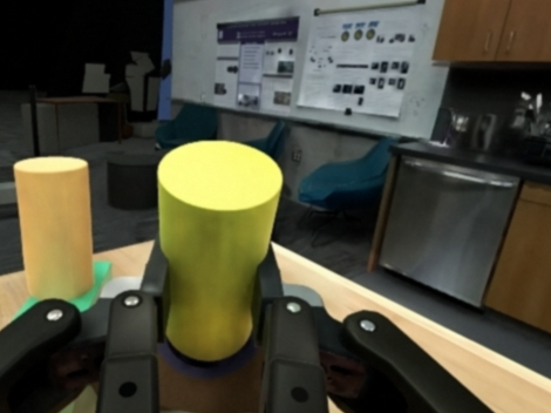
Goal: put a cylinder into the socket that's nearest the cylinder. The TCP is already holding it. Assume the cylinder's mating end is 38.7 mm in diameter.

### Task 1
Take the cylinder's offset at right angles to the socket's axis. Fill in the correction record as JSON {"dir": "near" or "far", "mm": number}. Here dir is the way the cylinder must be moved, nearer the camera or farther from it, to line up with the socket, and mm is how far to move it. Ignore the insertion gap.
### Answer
{"dir": "far", "mm": 3}

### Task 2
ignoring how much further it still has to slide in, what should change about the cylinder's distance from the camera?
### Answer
make it farther

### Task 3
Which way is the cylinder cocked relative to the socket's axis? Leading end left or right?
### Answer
Left

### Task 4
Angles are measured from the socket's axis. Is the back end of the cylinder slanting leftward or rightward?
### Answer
It slants rightward.

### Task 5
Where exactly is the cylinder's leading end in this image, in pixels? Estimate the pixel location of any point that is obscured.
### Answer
[208, 319]

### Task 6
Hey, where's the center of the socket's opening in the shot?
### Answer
[209, 322]

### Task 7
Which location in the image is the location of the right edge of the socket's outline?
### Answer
[255, 314]

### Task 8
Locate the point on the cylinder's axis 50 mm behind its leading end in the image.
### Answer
[216, 232]

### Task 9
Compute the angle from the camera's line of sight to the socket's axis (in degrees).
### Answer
34°

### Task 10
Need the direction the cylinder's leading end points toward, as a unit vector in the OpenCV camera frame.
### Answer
[-0.07, 0.78, 0.62]

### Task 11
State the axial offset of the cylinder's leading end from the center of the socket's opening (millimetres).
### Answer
7 mm

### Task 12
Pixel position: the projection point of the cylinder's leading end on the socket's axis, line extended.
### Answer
[208, 313]

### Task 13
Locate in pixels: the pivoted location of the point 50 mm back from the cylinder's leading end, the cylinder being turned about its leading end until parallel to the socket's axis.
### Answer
[195, 233]

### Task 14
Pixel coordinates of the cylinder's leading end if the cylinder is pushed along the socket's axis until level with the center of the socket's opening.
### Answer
[210, 327]

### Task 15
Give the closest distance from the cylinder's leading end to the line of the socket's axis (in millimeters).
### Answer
3 mm
